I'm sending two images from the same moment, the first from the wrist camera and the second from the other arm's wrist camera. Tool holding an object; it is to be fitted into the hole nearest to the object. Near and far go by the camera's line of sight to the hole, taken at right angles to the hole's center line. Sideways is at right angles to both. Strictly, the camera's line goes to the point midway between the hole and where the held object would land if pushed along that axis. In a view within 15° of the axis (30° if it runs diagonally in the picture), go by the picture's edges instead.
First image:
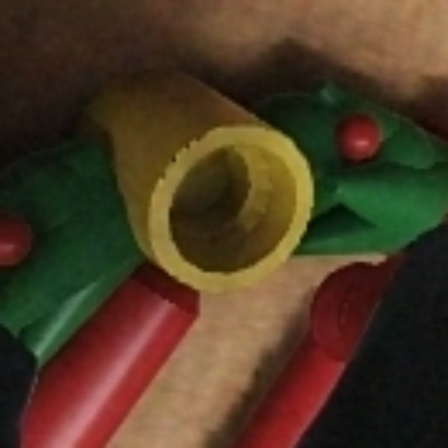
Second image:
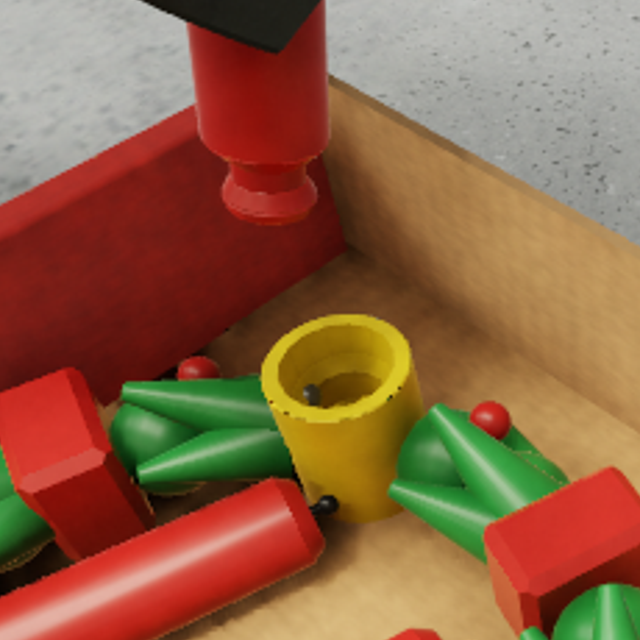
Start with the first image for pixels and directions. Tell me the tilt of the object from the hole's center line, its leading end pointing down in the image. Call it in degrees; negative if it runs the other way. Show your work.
Leading end at (348, 310)
10 mm back along its center line: (398, 323)
If it were straight, that would be at (391, 343)
The difference has a component of 20.0 px up in the image
At about 8.74 px/mm, that's 20.0 / 8.74 = 2.3 mm
Its tail end leans asin(2.3 / 10) = 13° that way, so its leading end points down in the image
Answer: 13

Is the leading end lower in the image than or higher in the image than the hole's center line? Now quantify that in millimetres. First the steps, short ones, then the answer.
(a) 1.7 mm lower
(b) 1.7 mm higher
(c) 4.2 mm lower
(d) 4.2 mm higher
Leading end at (348, 310), hole at (234, 208)
Gap along the axis ≈ 32.2 mm
Pushed straight in, it lands at (228, 220)
Its miss has a component of 13.0 px down in the image
Scale that way ≈ 7.54 px/mm
Offset = 13.0 / 7.54 = 1.7 mm
Answer: a
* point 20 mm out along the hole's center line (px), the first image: (306, 261)
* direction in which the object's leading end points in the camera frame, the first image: [-0.70, -0.09, 0.71]
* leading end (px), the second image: (271, 205)
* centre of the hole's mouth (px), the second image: (336, 364)
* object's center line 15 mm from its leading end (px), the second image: (262, 97)
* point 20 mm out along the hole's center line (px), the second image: (305, 269)
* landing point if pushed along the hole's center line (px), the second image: (326, 370)
